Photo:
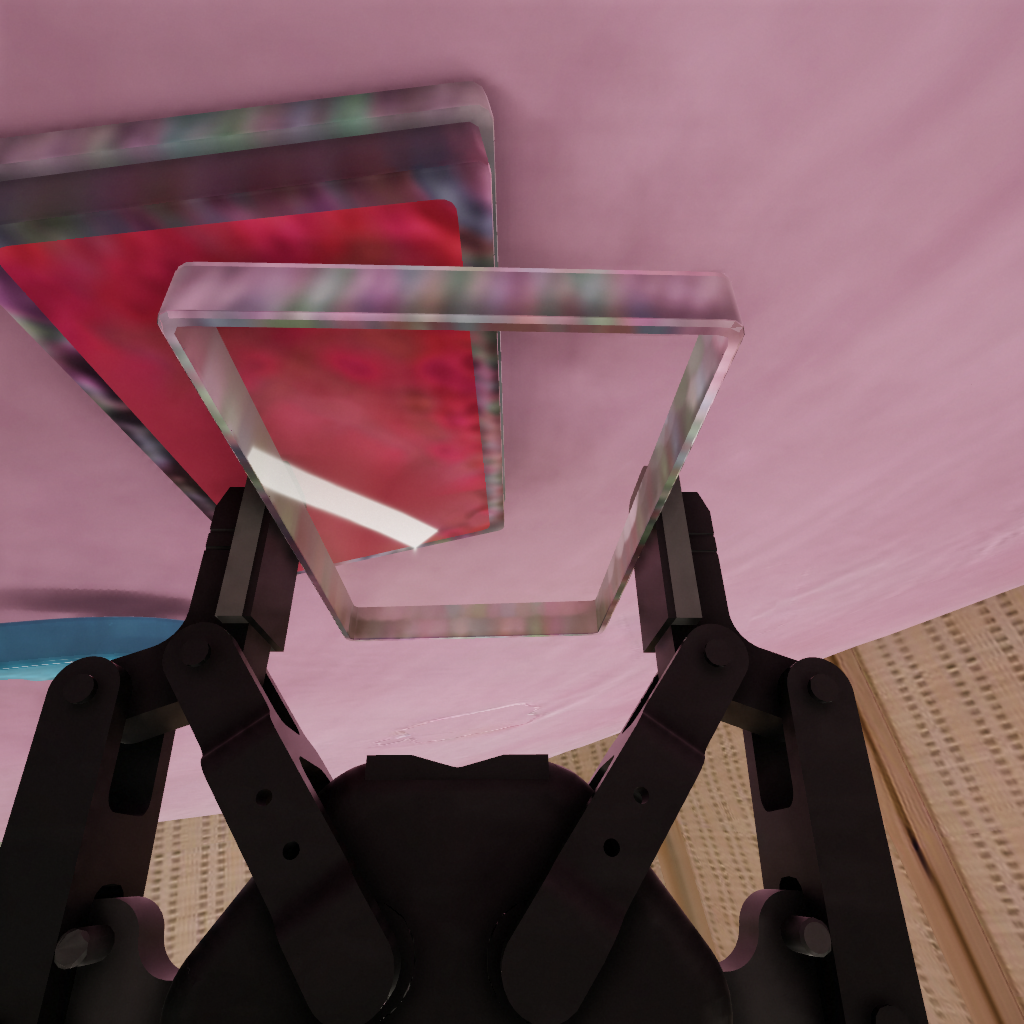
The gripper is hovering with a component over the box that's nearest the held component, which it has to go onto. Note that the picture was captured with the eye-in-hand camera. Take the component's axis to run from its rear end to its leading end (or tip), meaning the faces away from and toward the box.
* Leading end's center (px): [470, 504]
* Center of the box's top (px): [337, 447]
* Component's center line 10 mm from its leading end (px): [469, 542]
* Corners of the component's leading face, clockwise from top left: [168, 260], [738, 270], [602, 609], [348, 609]
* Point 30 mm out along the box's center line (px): [346, 569]
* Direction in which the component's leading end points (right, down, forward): [-0.01, -0.86, 0.51]
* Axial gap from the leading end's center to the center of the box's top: 14.7 mm
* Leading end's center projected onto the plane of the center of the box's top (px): [460, 451]

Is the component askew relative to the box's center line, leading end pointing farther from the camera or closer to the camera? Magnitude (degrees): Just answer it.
2° farther

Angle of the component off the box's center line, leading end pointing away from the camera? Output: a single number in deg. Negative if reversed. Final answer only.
2

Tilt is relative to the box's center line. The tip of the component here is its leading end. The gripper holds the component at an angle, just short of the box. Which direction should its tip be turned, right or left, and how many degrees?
Left, 11 degrees

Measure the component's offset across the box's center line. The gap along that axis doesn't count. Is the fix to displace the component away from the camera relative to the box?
No

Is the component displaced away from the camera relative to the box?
Yes

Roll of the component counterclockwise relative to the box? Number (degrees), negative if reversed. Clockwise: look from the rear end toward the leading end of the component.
-3

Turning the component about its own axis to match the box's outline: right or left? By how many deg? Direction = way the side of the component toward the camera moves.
3° left

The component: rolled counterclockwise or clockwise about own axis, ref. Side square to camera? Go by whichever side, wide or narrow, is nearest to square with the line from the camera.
Counterclockwise
